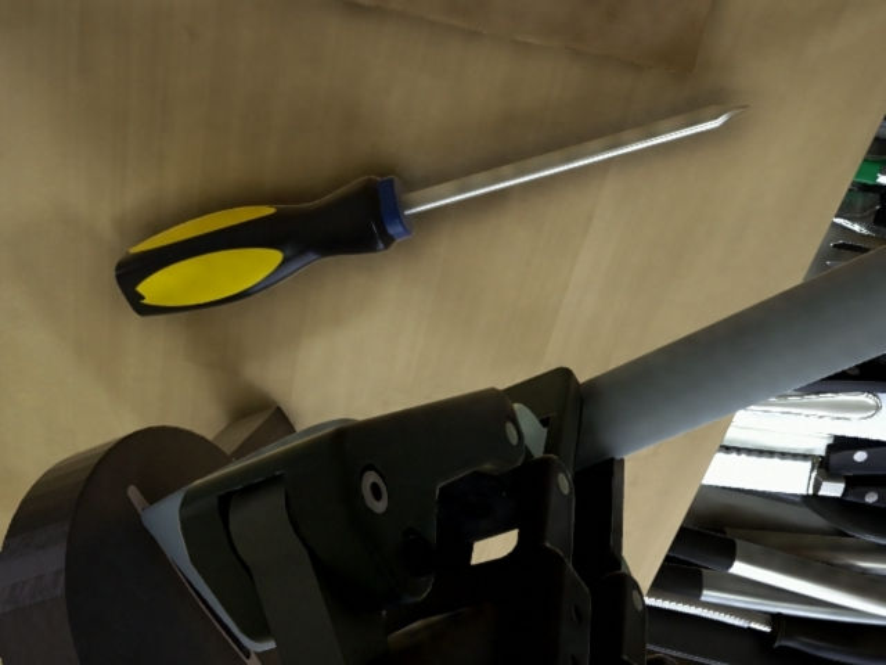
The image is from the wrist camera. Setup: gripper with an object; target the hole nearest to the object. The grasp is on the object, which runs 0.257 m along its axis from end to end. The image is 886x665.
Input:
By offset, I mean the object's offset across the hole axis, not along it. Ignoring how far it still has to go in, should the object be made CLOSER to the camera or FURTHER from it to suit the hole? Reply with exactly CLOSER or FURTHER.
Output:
FURTHER
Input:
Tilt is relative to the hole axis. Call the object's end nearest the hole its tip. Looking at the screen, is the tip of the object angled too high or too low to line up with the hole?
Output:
Too low
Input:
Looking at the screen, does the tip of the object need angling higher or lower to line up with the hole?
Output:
Higher
